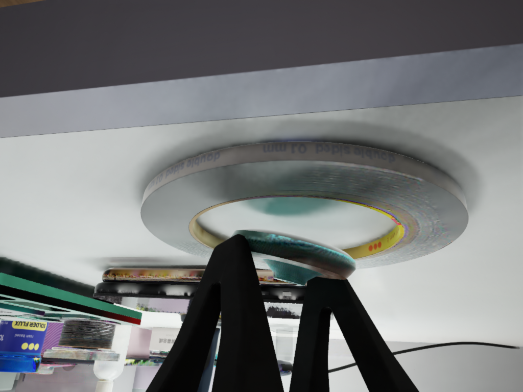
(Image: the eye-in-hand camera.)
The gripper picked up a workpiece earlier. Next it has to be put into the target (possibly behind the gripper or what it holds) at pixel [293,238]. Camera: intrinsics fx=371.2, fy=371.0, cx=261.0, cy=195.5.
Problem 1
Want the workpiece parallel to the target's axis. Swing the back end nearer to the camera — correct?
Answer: yes
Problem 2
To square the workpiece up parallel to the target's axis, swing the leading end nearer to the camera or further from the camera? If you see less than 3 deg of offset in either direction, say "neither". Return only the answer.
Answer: further
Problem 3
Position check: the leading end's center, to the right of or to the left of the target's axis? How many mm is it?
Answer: right, 0.4 mm
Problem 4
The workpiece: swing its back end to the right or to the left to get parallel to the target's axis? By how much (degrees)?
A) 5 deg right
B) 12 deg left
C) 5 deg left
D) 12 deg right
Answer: D
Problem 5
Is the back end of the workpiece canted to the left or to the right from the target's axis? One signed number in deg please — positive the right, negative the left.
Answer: -12
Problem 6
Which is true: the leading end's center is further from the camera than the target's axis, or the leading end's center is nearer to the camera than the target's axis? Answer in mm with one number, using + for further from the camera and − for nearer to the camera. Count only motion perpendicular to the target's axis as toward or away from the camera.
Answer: -14.9
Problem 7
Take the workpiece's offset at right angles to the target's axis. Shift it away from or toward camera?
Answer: Away
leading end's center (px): (294, 242)
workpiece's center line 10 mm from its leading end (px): (288, 270)
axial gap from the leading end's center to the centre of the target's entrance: 6.3 mm
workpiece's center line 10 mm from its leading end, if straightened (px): (294, 270)
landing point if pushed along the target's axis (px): (295, 225)
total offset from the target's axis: 14.9 mm
